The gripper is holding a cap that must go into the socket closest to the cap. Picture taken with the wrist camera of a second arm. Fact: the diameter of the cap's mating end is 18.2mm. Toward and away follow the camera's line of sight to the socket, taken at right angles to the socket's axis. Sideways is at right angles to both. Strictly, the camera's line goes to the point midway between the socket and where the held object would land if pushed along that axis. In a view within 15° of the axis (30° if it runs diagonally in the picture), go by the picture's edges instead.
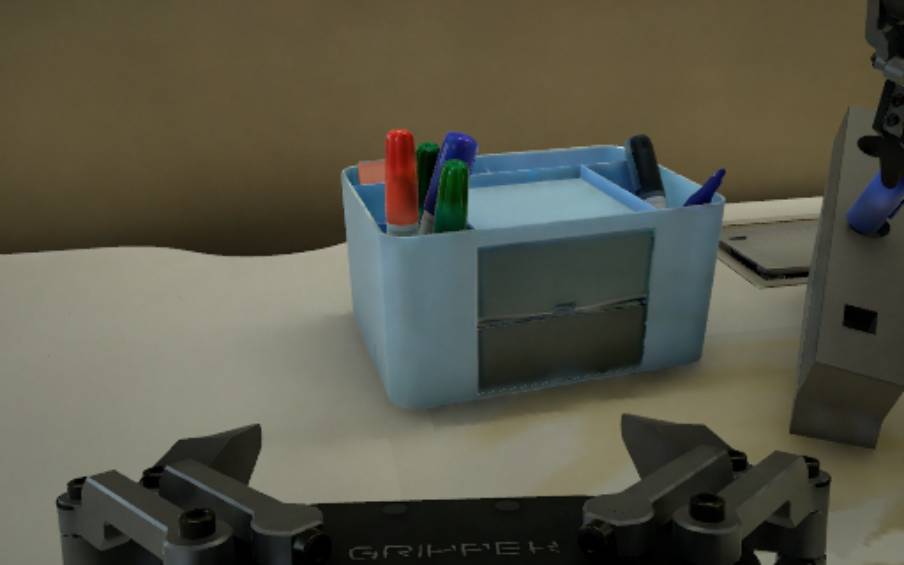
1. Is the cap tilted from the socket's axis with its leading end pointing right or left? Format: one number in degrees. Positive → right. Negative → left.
-8.5

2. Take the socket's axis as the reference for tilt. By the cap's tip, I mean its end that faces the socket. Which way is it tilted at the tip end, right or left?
left

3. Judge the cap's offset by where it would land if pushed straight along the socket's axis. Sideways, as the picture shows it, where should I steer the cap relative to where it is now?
Further right

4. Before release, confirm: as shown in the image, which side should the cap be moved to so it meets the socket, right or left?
Right

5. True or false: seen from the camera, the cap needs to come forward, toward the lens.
False

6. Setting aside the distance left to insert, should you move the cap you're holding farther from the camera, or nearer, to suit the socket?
Farther
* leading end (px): [862, 220]
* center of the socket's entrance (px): [869, 224]
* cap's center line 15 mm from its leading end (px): [876, 203]
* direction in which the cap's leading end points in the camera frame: [-0.05, 0.54, 0.84]
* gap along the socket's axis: 3 mm
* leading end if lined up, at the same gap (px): [870, 220]
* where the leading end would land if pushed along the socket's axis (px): [860, 224]
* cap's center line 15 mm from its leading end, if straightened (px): [872, 200]
